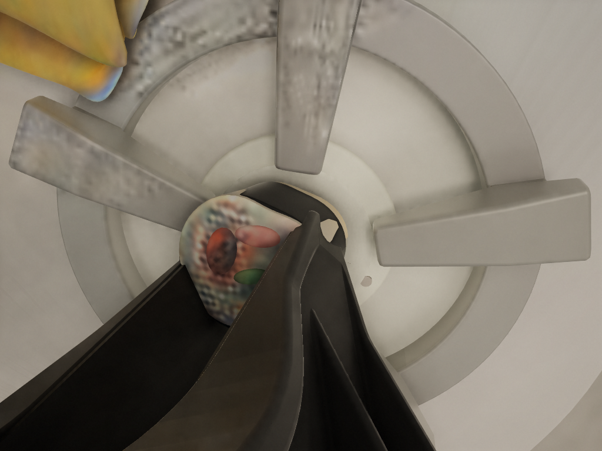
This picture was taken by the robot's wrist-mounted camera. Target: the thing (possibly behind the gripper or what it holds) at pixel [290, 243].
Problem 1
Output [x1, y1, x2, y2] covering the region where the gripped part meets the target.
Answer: [230, 90, 560, 420]
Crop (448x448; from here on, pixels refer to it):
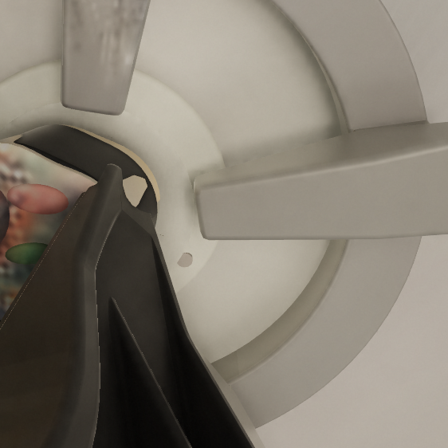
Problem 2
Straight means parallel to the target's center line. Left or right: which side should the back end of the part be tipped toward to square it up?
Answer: Right
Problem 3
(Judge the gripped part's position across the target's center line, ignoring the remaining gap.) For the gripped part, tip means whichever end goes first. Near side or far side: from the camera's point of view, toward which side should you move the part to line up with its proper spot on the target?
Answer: Far side
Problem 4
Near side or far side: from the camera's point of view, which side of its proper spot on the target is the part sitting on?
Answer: Near side
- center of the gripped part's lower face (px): [79, 207]
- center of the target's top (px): [81, 208]
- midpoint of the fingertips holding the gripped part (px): [44, 201]
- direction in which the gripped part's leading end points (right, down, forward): [0.27, -0.34, 0.90]
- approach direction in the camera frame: [0.11, -0.40, 0.91]
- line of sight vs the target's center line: 27°
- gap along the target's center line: 4 mm
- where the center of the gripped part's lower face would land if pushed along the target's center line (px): [82, 198]
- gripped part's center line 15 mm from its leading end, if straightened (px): [67, 245]
